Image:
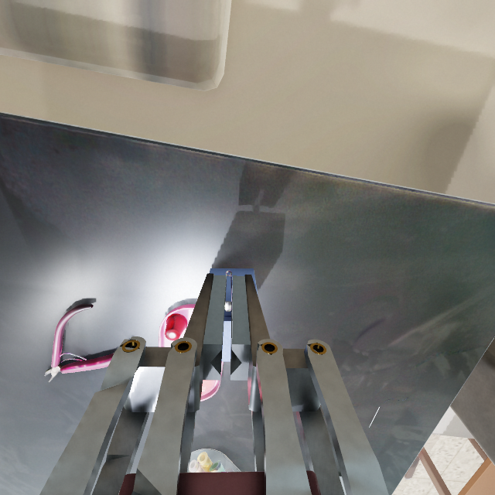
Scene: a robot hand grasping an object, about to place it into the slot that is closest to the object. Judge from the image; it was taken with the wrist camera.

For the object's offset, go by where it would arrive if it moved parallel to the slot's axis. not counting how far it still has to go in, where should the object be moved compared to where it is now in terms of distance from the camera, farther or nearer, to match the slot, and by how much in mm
nearer, 1.6 mm
